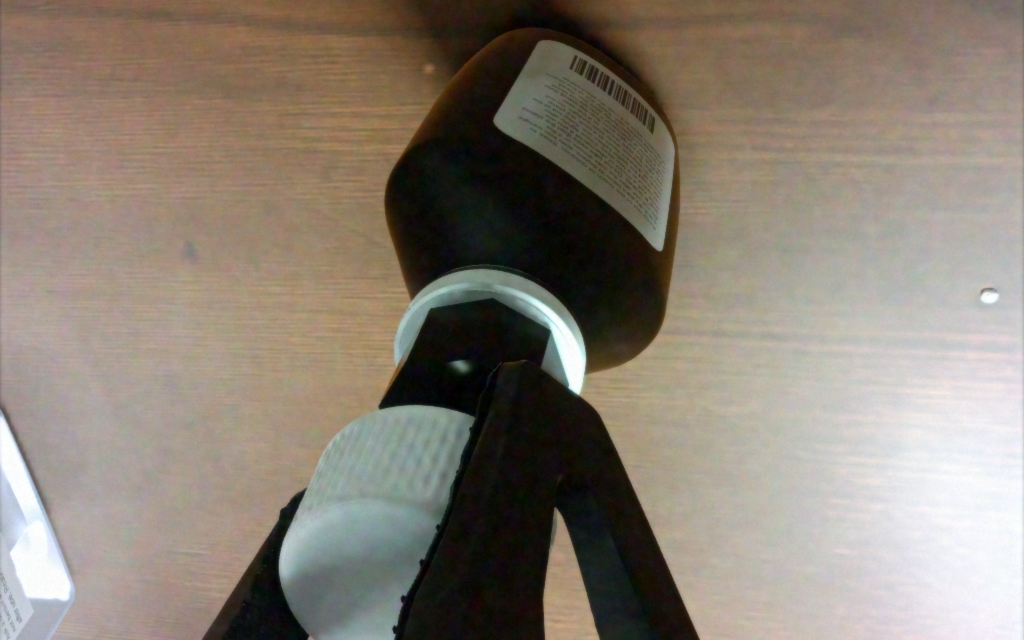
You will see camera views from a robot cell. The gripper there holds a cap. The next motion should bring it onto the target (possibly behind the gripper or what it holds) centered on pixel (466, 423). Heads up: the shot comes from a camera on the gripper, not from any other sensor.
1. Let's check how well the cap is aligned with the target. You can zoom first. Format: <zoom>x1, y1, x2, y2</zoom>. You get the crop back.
<zoom>230, 210, 660, 640</zoom>
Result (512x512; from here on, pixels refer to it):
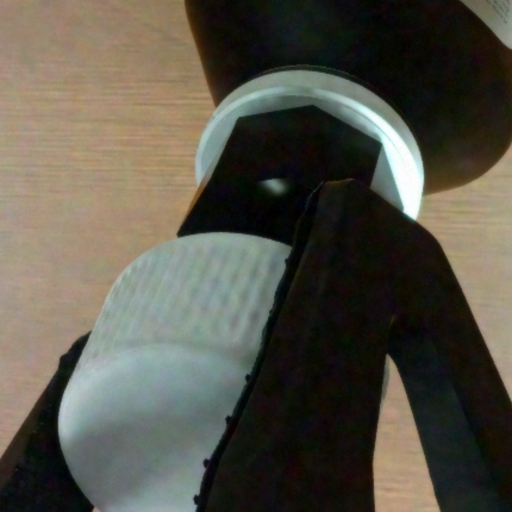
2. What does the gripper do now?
Shift the cap 3 mm away from the camera. Then slide it straight on.
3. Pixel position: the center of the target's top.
[281, 254]
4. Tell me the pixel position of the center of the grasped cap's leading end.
[244, 351]
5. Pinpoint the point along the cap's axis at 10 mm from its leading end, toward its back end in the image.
[221, 417]
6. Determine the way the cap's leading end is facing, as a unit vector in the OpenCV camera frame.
[0.17, -0.52, 0.84]
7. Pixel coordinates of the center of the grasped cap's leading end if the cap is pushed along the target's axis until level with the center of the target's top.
[286, 235]
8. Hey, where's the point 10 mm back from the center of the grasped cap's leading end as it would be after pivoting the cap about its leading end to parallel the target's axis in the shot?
[220, 419]
